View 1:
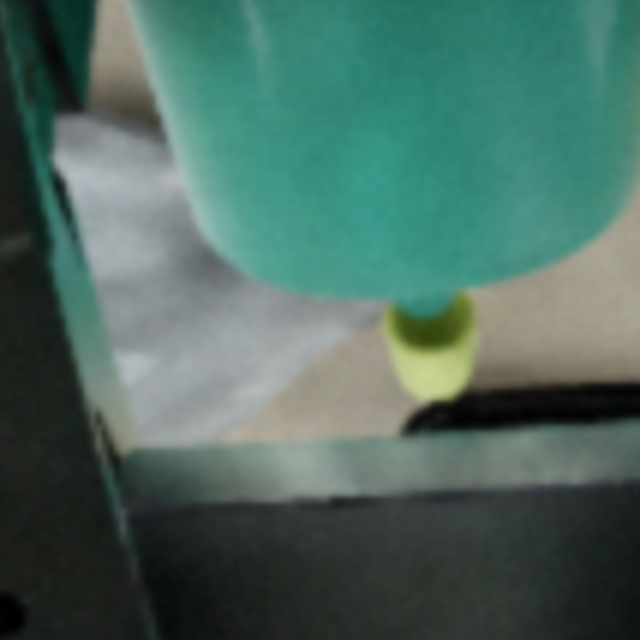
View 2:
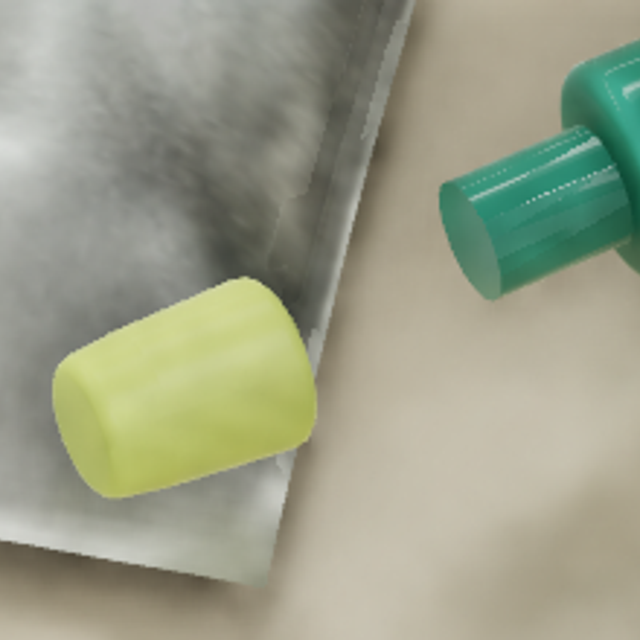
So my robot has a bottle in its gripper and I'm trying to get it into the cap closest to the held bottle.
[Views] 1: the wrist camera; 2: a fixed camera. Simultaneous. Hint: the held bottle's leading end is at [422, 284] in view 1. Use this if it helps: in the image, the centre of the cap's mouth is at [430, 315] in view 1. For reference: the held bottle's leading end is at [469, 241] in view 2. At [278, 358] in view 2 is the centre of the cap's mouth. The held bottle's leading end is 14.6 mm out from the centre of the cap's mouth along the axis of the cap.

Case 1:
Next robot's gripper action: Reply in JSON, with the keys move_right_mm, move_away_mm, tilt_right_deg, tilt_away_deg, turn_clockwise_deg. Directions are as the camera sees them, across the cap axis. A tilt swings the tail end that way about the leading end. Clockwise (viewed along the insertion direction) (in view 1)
{"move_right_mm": 0.5, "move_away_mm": 4.1, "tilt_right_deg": -1, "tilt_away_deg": 6, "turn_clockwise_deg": 0}
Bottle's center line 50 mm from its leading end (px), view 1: [405, 52]
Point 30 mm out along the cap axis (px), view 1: [416, 181]
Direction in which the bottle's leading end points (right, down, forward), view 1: [0.02, 0.43, 0.90]
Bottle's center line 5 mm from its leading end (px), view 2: [534, 213]
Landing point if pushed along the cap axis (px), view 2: [277, 310]
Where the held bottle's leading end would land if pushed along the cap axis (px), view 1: [429, 344]

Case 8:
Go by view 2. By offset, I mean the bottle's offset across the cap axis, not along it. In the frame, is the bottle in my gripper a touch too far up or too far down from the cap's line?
up
